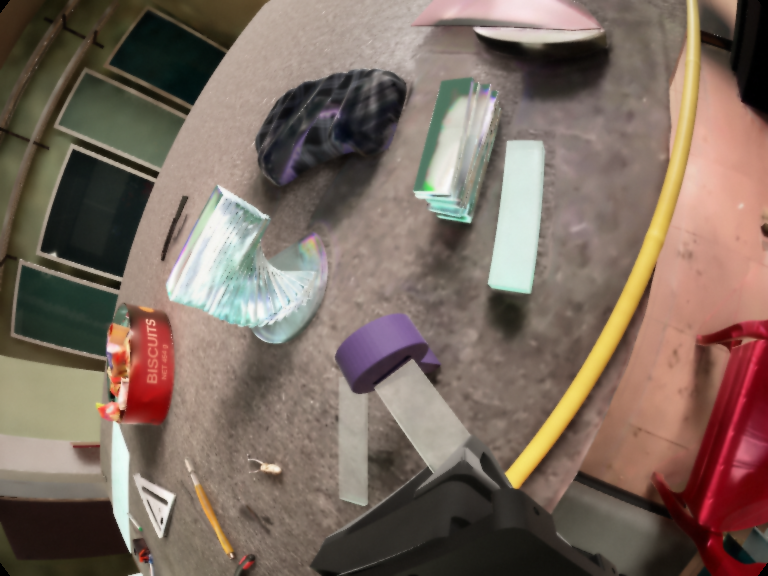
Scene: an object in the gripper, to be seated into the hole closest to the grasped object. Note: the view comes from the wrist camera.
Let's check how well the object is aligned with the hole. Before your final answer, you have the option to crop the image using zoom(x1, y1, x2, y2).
zoom(330, 330, 520, 520)
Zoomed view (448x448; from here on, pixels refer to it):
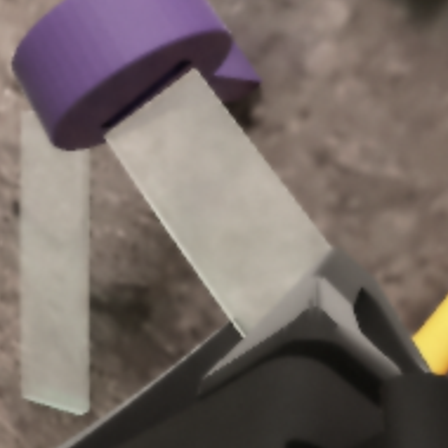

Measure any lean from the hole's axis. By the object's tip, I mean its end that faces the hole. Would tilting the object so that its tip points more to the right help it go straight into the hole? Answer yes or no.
yes

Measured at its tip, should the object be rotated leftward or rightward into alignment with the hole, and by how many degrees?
Rightward, 3.1°

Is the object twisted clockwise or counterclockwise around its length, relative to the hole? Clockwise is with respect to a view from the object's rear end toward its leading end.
clockwise

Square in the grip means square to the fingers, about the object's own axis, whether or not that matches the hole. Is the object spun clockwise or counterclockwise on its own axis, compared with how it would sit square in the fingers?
clockwise

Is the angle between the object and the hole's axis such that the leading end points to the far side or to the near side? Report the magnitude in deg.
far side, 1.4 deg
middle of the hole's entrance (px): [144, 95]
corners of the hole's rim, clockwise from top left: [97, 128], [182, 59], [193, 60], [110, 127]
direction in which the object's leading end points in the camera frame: [-0.53, -0.68, 0.50]
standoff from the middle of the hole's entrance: 3 mm
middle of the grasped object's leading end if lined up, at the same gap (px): [150, 103]
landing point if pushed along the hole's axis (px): [145, 95]
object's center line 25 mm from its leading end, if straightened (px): [204, 188]
